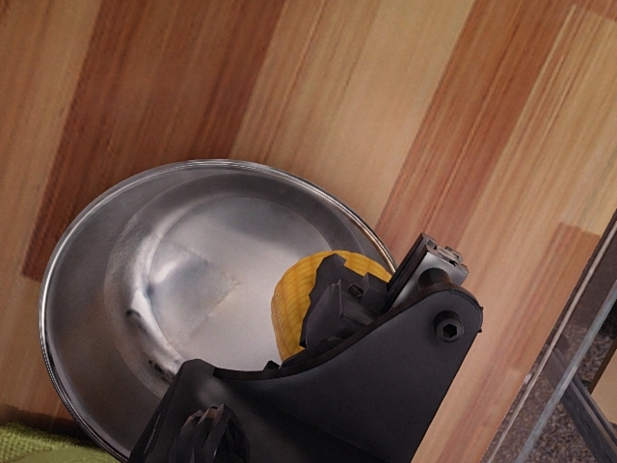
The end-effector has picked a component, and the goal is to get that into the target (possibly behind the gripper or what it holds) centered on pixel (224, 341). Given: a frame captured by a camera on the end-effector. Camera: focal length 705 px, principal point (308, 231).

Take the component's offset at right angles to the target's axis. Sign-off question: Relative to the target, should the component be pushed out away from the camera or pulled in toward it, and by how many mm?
Out away from the camera, 18.6 mm
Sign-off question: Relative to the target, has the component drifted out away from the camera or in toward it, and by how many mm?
In toward the camera, 18.6 mm
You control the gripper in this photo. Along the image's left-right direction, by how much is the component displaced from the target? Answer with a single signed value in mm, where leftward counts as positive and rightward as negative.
-31.7 mm
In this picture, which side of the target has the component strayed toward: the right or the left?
It has strayed toward the right.
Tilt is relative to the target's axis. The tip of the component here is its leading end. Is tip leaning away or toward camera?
toward
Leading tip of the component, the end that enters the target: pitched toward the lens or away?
Toward the lens
